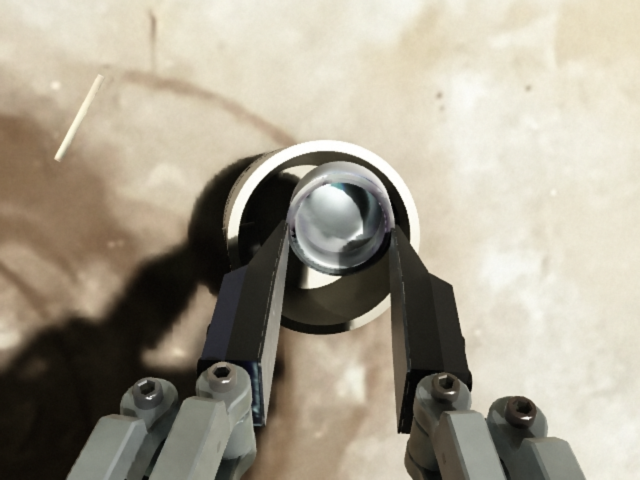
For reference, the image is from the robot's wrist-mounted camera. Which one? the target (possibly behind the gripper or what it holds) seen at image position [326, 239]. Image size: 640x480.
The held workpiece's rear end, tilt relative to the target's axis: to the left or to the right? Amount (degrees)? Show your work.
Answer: Leading end at [339, 209]
10 mm back along its center line: [339, 220]
If it were straight, that would be at [347, 212]
The difference has a component of 7.9 px to the left
At about 3.48 px/mm, that's 7.9 / 3.48 = 2.3 mm
Its rear end leans asin(2.3 / 10) = 13° that way, so its leading end points to the right
Final answer: Left, 13°
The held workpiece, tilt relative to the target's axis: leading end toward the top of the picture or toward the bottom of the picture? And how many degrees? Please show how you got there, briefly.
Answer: Leading end at [339, 209]
10 mm back along its center line: [339, 220]
If it were straight, that would be at [347, 212]
The difference has a component of 8.3 px toward the bottom of the picture
At about 3.56 px/mm, that's 8.3 / 3.56 = 2.3 mm
Its rear end leans asin(2.3 / 10) = 13° that way, so its leading end points toward the top of the picture
Final answer: Up, 13°
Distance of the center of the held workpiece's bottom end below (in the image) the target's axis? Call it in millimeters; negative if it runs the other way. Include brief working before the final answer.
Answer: Leading end at [339, 209], target at [326, 239]
Gap along the axis ≈ 9.0 mm
Pushed straight in, it lands at [333, 207]
Its miss has a component of 31.8 px toward the top of the picture
Scale that way ≈ 3.19 px/mm
Offset = 31.8 / 3.19 = 10.0 mm
Final answer: -10.0
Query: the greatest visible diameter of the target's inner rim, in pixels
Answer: 176 px
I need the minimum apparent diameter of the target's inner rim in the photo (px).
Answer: 170 px
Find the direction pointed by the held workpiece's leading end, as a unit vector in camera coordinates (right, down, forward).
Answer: [0.05, -0.35, 0.93]
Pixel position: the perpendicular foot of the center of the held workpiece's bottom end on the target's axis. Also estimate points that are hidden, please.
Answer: [332, 243]
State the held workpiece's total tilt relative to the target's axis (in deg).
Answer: 19°
